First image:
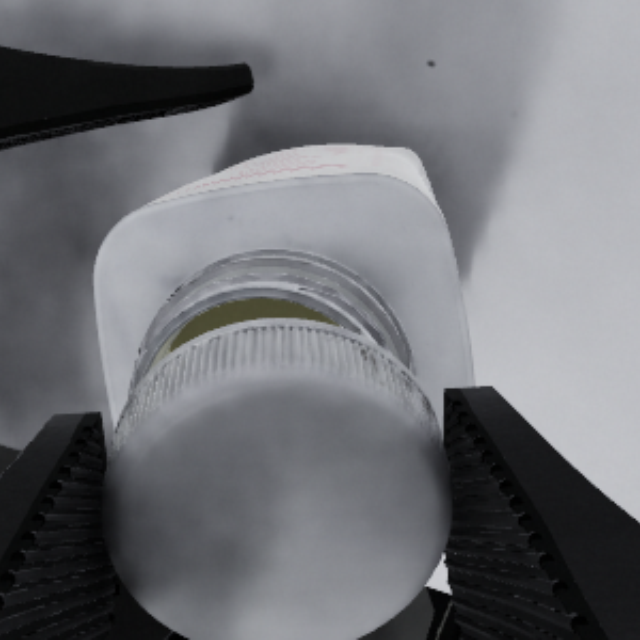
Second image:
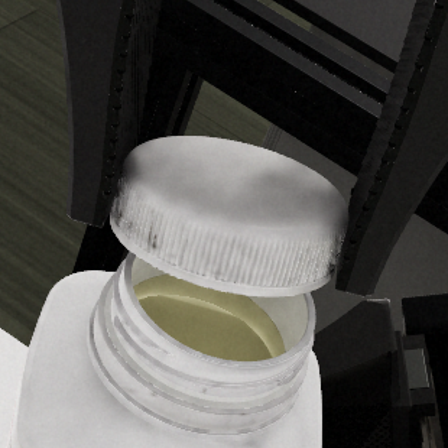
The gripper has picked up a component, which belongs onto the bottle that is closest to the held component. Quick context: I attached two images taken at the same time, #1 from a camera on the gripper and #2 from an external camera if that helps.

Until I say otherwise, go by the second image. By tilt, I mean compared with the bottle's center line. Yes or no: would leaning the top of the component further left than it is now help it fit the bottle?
no
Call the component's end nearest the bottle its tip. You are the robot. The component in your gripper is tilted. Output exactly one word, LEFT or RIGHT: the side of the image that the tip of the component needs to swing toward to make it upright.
LEFT
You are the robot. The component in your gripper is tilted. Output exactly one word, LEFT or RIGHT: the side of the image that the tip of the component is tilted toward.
RIGHT
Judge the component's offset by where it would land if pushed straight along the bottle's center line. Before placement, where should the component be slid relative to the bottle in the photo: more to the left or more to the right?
It should be slid more to the right.
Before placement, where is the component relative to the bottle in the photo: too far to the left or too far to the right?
It's too far to the left.
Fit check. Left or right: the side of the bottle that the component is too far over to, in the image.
Left
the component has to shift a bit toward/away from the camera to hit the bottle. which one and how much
toward, 2.2 mm
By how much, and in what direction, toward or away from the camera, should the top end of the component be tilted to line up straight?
14° toward the camera
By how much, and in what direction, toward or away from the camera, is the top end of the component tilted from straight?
14° away from the camera
